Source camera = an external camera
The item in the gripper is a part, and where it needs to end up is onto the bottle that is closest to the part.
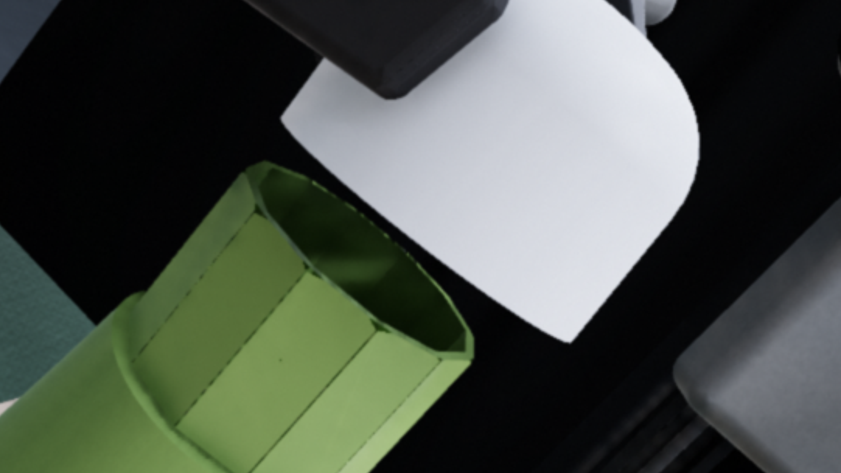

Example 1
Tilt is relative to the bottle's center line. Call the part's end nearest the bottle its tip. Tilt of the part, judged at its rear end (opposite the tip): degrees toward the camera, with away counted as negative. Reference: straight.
-4.7°
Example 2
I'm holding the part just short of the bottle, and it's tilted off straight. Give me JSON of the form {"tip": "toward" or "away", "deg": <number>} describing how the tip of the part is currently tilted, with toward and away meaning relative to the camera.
{"tip": "toward", "deg": 4.7}
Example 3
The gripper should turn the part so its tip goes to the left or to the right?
So the tip goes to the left.
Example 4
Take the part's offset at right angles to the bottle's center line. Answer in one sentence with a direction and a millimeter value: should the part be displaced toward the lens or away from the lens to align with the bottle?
It should be displaced 4.2 mm away from the lens.
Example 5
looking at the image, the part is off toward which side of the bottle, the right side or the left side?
the right side
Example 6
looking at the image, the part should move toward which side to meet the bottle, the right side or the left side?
the left side
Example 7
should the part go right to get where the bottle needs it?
no
